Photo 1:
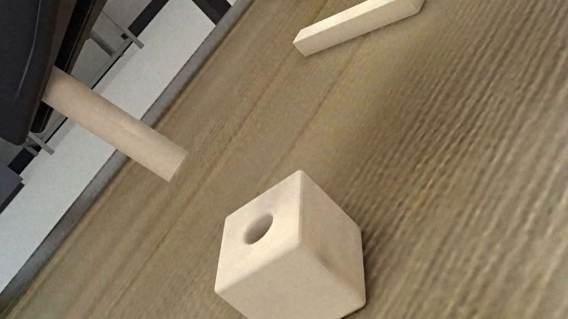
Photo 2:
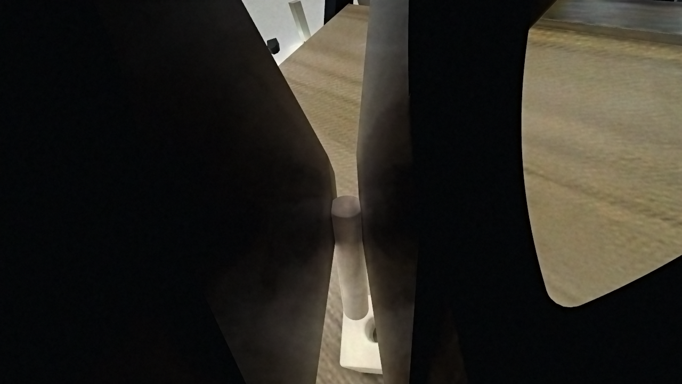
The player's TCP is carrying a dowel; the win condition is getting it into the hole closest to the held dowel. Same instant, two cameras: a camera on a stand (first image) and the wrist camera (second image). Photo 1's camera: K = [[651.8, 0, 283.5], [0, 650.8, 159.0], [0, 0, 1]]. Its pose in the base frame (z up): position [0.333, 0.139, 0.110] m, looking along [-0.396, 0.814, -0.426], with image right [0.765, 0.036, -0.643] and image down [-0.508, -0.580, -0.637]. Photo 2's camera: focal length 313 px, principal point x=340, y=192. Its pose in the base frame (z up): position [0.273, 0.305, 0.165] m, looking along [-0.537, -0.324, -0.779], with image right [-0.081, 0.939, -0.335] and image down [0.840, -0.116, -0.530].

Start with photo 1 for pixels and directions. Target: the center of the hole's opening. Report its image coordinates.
x=257, y=227

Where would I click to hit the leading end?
x=180, y=168

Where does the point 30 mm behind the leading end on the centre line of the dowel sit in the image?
x=76, y=101

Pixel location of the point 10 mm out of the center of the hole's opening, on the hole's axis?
x=231, y=204

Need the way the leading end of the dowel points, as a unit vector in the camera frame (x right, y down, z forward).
[0.83, 0.55, 0.09]

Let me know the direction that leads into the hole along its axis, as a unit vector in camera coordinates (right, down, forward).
[0.64, 0.64, 0.43]

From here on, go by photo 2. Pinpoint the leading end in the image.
x=356, y=308

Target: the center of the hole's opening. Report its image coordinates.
x=375, y=329

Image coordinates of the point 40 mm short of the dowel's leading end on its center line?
x=347, y=227

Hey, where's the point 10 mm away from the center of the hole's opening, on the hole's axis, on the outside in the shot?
x=369, y=324

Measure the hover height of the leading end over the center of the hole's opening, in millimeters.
26.8 mm

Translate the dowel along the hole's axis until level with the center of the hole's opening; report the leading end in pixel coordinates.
x=375, y=324

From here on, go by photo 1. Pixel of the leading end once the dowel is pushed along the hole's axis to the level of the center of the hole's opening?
x=251, y=231

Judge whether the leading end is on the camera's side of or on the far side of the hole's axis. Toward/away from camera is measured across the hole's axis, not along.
Far side

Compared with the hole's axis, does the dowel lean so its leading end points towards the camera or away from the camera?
Towards

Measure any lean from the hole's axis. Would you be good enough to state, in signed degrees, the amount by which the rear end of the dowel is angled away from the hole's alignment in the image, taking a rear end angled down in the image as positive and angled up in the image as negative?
+9°

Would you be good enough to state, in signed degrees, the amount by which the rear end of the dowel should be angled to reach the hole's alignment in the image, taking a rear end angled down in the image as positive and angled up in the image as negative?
-9°

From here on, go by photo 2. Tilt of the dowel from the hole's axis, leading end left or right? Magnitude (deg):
Left, 14 deg

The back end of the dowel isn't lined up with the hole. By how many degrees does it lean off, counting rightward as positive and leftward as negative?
+14°
